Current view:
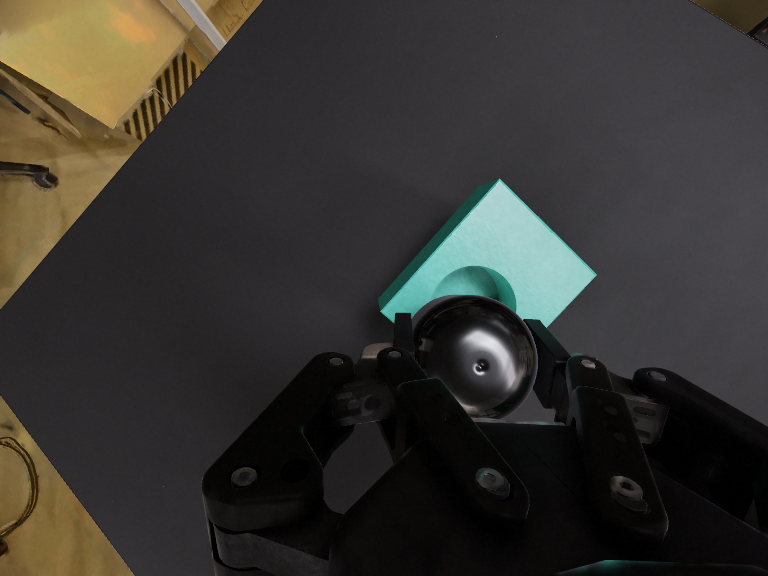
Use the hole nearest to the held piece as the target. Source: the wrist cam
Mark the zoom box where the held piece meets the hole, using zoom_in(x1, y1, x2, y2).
zoom_in(290, 210, 590, 510)
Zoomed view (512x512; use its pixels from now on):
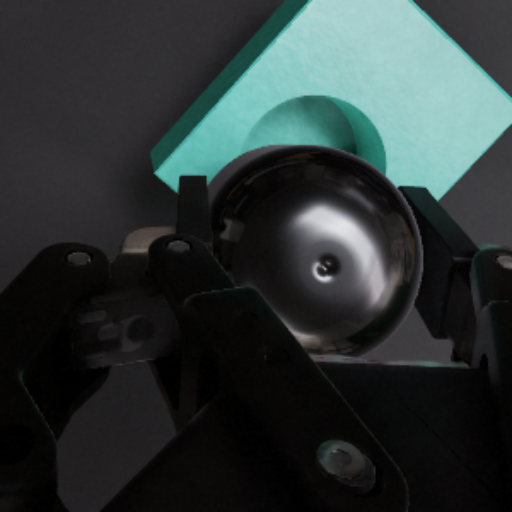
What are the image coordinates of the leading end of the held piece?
[283, 234]
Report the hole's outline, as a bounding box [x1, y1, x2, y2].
[237, 94, 386, 242]
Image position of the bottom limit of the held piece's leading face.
[283, 325]
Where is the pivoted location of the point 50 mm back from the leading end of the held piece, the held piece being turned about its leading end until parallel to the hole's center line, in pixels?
[340, 306]
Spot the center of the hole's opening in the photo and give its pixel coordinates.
[312, 170]
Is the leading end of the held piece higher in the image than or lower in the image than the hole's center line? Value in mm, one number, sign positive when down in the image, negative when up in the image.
10
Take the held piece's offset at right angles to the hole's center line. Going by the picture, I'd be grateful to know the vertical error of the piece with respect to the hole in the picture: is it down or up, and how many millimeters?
Down, 10 mm
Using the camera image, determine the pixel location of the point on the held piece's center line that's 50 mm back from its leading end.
[323, 265]
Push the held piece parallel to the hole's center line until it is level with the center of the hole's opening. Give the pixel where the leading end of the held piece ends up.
[256, 199]
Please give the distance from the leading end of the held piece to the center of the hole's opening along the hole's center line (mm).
39 mm
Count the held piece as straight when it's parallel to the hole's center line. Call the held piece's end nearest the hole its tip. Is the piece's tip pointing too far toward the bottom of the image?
Yes
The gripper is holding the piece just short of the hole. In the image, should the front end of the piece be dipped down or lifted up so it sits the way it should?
up
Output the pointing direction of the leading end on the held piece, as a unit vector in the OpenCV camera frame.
[0.03, 0.03, 1.00]
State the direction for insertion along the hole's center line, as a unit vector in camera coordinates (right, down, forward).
[-0.05, -0.15, 0.99]
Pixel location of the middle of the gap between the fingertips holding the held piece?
[293, 207]
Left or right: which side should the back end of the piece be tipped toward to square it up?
Right
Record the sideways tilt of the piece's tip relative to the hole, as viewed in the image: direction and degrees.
Right, 4°
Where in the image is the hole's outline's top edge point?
[315, 94]
